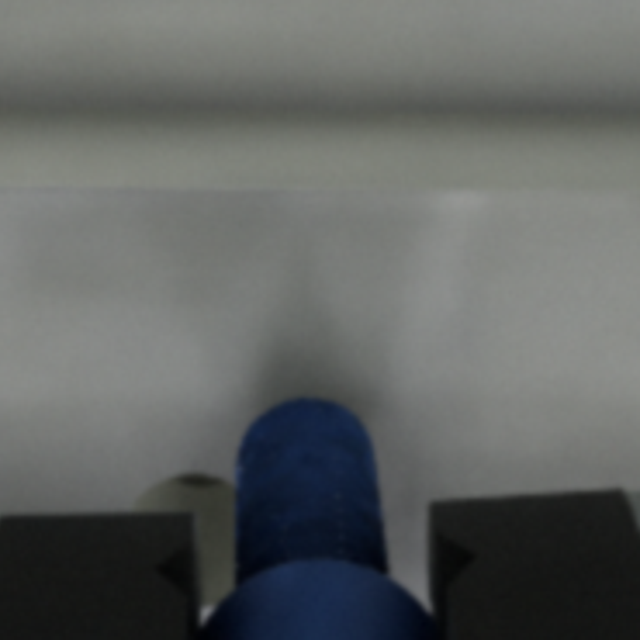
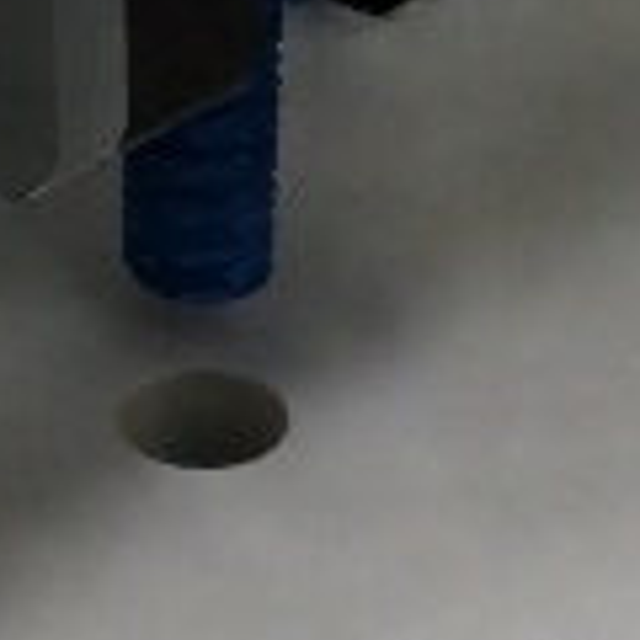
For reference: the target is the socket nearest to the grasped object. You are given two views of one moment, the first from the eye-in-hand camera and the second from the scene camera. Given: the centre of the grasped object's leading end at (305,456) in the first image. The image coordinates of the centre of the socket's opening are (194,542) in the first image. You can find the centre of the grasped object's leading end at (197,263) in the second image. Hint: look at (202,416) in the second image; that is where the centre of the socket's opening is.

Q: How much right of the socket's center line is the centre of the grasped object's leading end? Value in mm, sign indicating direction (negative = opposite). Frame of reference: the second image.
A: -0.4
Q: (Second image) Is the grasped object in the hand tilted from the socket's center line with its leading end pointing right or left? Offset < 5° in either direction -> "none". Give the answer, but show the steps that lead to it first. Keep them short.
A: Leading end at (197,263)
10 mm back along its center line: (201,101)
If it were straight, that would be at (201,102)
The difference has a component of 0.2 px left
At about 19.13 px/mm, that's 0.2 / 19.13 = 0.0 mm
Its back end leans asin(0.0 / 10) = 0° that way
So: none
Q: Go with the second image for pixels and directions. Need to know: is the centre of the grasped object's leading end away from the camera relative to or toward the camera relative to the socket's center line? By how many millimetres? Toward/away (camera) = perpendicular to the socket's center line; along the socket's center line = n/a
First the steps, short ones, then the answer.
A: The second image: leading end at (197,263), socket at (202,416)
The first image: leading end at (305,456), socket at (194,542)
Let g be the gap along the axis, d the offset away from the second image's camera, and s the offset to the right in the second image
s ≈ -0.4 mm
In the second image it looks 8.2 mm out along the axis: 0.82 g + 0.58 d = 8.2
In the first image it looks -5.0 mm out along the axis: 0.55 g - 0.63 d + 0.55 s = -5.0
Solving: g = 2.9 mm, d = 10.1 mm
So: 10.1 mm away
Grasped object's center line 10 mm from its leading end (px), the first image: (310,555)
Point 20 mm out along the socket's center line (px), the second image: (210,84)
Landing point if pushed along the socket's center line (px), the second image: (196,308)
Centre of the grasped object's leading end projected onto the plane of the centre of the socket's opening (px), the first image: (304,430)
